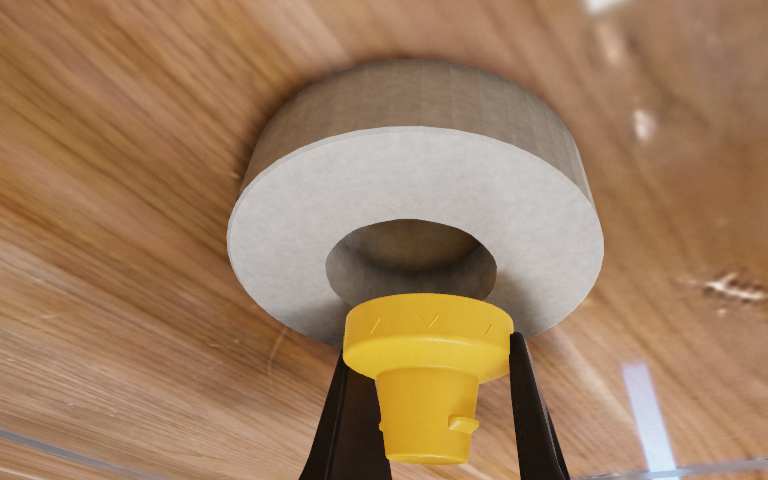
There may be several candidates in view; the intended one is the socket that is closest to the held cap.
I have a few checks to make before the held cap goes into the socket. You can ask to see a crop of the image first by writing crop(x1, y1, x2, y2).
crop(220, 80, 620, 480)
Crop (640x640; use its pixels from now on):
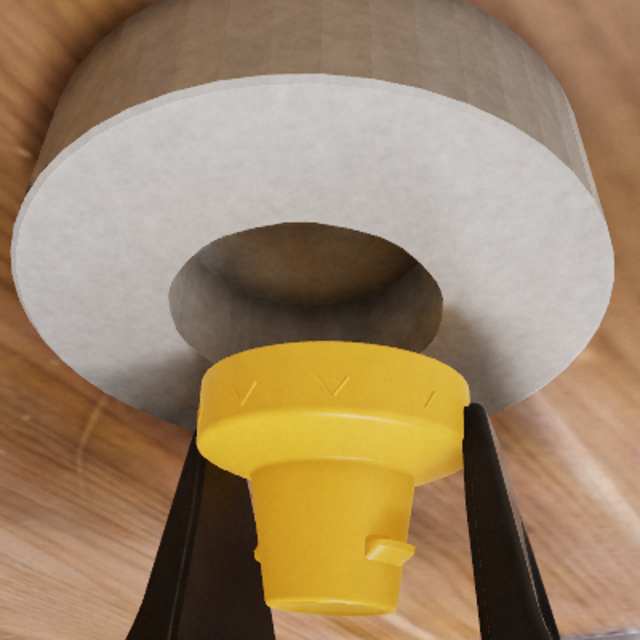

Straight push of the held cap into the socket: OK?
No. Tilt the held cap's back end 11° nearer to the camera, pivoting on its leading end. Move the held cap 0.47 cm to the left and 0.43 cm nearer to the camera. Then guide it straight in.

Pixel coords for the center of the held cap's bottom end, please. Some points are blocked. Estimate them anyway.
x=333, y=392

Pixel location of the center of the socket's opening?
x=304, y=315

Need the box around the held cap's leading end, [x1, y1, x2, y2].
[201, 340, 468, 431]

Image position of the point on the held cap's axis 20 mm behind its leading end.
x=331, y=527

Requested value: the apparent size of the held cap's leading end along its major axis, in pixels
267

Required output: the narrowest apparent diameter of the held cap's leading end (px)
90

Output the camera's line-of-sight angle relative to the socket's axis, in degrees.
54

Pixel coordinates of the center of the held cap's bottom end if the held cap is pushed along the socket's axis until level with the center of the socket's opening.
x=333, y=331
